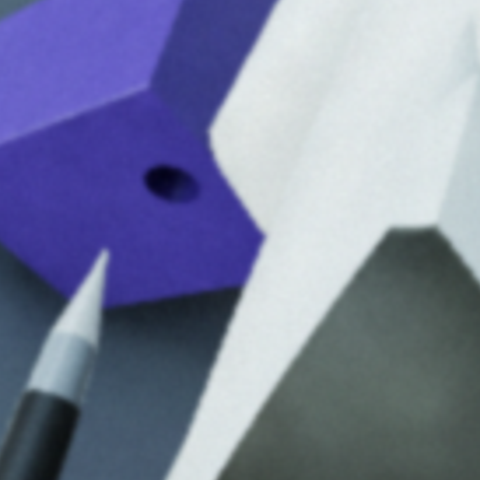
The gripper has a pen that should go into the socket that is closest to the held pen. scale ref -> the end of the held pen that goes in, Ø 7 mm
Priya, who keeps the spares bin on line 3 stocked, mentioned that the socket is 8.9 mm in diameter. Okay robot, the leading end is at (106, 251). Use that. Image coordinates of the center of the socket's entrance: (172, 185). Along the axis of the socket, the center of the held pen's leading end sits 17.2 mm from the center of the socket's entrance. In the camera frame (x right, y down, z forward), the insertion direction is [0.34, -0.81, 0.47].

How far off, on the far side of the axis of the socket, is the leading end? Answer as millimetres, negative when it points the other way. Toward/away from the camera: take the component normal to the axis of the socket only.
-3.6
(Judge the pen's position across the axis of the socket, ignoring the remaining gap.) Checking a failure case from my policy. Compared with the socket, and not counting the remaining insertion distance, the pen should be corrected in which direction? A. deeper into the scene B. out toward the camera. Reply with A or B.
A
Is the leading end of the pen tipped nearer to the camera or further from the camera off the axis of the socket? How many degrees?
2° nearer
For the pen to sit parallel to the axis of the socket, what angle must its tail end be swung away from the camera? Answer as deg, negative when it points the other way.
-2
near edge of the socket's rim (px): (179, 168)
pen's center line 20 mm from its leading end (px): (60, 377)
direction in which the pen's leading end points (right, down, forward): [0.33, -0.83, 0.44]
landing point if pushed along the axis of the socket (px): (141, 158)
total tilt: 2°
